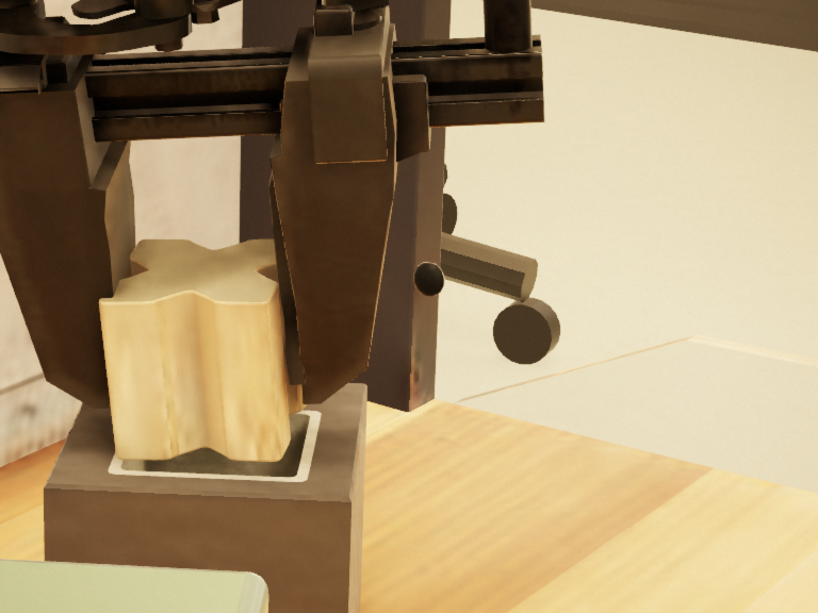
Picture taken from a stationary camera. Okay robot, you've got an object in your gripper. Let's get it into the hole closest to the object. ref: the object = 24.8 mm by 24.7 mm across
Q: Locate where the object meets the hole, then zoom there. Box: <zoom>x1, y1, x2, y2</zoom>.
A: <zoom>40, 170, 420, 550</zoom>
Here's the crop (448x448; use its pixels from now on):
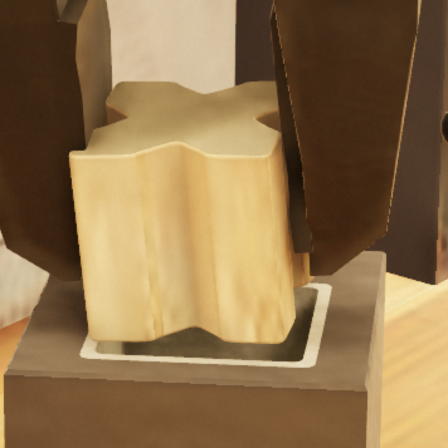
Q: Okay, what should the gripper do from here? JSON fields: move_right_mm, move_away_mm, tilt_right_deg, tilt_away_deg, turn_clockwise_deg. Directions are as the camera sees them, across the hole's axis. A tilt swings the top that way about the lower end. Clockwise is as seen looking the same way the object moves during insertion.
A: {"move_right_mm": 0.2, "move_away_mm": 0.4, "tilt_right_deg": 6, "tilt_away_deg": 4, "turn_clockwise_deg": -6}
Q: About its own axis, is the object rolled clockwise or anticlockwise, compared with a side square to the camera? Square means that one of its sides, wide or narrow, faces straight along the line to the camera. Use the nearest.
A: Clockwise
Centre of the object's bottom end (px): (208, 300)
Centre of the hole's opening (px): (210, 319)
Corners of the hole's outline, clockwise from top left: (122, 279), (319, 287), (304, 363), (93, 353)
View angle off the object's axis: 65°
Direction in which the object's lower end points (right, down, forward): [0.05, 0.92, 0.39]
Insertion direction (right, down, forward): [-0.04, 0.95, 0.31]
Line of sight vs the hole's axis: 68°
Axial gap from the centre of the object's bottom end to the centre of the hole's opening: 3 mm
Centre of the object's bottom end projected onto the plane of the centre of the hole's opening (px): (208, 320)
